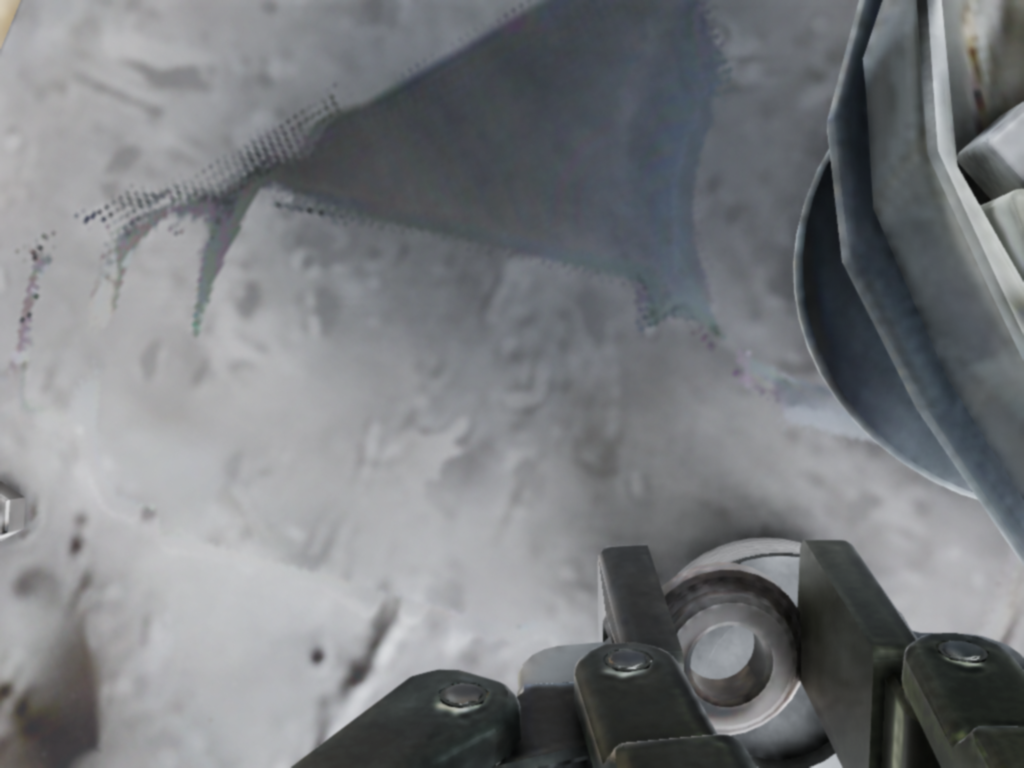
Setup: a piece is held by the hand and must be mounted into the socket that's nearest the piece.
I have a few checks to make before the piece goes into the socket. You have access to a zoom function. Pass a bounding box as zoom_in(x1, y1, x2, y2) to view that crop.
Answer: zoom_in(440, 298, 910, 768)
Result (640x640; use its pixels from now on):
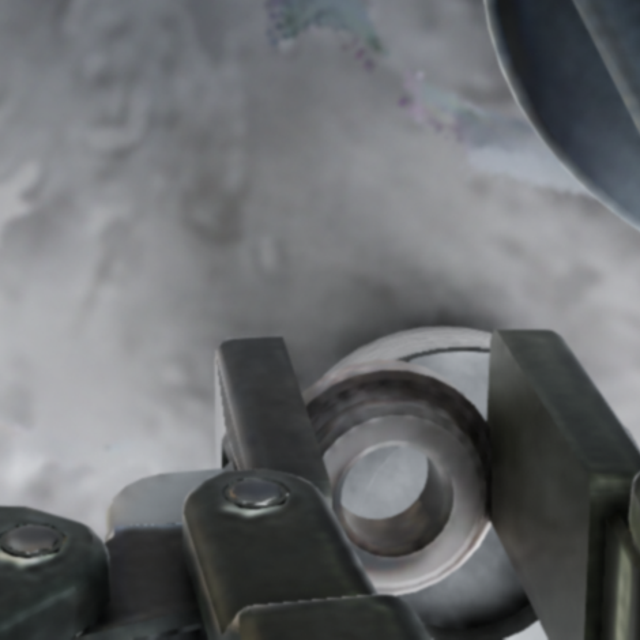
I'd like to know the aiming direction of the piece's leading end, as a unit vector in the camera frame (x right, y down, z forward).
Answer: [0.00, -0.08, 1.00]
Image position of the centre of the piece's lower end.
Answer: (377, 468)
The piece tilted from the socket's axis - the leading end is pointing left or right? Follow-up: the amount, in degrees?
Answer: Left, 5.3°
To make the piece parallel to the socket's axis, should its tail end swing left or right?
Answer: Left
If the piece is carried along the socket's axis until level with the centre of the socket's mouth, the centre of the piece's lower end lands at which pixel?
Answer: (370, 452)
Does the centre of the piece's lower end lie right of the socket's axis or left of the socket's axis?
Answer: Left
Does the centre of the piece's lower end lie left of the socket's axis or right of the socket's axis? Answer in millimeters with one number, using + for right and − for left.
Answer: -11.2
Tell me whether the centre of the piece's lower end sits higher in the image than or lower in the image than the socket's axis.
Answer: Higher
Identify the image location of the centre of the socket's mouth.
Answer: (467, 533)
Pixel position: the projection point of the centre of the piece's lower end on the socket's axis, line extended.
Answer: (479, 554)
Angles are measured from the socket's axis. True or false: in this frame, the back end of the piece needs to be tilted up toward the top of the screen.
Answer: True
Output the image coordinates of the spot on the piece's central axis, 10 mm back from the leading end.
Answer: (394, 498)
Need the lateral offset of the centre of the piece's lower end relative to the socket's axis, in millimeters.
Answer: 14.6 mm
